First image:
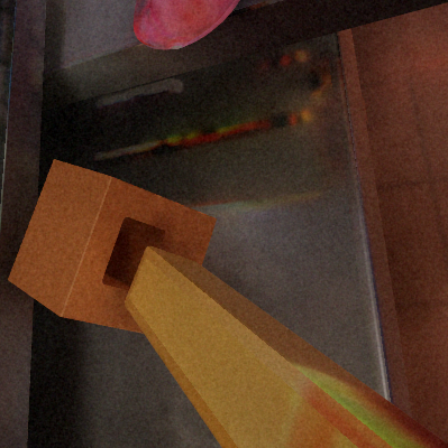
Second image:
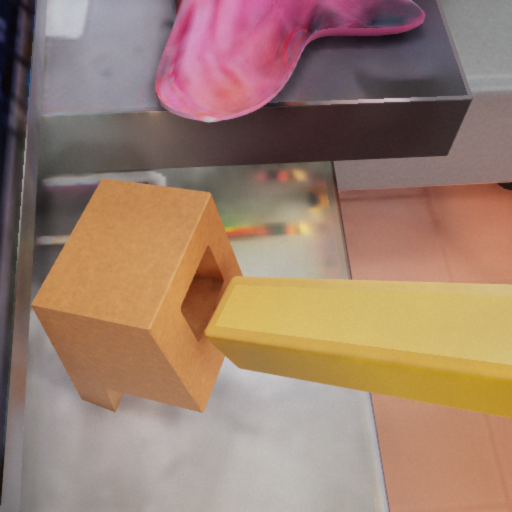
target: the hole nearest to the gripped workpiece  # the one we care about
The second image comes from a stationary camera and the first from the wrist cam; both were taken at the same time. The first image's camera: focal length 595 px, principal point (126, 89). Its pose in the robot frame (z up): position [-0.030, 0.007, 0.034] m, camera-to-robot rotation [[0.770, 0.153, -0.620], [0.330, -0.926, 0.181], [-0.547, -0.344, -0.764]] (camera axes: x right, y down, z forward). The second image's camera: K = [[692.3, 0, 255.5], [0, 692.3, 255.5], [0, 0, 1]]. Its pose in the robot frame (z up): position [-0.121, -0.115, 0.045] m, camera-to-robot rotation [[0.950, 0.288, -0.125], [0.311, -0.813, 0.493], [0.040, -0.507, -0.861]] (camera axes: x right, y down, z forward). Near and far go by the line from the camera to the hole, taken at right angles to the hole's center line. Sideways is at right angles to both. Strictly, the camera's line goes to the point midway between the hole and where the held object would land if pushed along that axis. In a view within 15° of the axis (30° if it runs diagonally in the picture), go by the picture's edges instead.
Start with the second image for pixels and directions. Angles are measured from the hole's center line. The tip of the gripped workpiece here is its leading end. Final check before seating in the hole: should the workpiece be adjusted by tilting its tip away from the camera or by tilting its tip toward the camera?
It should be adjusted by tilting its tip 22° toward the camera.
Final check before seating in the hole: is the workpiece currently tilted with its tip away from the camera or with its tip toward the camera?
It is tilted with its tip 22° away from the camera.
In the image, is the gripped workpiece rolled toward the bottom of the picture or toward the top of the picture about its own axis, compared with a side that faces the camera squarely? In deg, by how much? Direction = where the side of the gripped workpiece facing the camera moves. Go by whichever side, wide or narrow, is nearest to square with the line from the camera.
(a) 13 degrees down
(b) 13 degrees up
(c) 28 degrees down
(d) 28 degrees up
d
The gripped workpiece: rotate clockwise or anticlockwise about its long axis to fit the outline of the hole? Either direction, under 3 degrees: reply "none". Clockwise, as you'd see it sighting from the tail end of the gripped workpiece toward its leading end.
none
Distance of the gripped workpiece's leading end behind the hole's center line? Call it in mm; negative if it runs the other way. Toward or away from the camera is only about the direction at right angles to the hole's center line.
2.3
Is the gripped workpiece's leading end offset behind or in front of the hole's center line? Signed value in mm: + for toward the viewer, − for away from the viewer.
-2.3
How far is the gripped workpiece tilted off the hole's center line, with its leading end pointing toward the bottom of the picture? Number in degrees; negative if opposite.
4
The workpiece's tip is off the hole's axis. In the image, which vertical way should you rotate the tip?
Up
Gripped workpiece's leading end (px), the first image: (159, 282)
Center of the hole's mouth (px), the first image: (135, 256)
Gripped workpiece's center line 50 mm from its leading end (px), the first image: (212, 335)
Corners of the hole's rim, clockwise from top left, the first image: (124, 216), (166, 230), (144, 294), (100, 283)
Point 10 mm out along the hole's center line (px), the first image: (150, 263)
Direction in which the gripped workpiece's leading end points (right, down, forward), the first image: [-0.27, -0.01, 0.96]
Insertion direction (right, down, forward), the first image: [-0.61, -0.06, 0.79]
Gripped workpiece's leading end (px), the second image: (233, 322)
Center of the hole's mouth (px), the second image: (203, 294)
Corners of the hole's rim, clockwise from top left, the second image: (208, 243), (224, 280), (198, 343), (179, 309)
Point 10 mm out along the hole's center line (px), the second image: (229, 298)
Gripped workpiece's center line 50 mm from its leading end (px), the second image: (355, 335)
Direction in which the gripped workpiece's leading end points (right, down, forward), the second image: [-0.76, -0.01, 0.65]
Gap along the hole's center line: 12.4 mm
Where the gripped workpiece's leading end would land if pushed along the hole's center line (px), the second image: (201, 316)
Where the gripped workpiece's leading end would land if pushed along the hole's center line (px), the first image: (140, 273)
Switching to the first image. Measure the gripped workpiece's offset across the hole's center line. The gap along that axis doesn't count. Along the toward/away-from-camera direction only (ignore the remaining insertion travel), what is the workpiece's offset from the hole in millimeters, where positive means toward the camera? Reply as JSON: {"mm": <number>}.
{"mm": -6.2}
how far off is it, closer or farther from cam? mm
farther, 6.2 mm
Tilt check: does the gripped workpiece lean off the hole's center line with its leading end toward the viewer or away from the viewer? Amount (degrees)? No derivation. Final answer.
Away, 21 degrees
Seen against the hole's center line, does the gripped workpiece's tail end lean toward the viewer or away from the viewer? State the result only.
Toward
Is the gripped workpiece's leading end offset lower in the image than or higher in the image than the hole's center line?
Lower
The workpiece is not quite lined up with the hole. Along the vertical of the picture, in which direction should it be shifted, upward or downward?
Upward
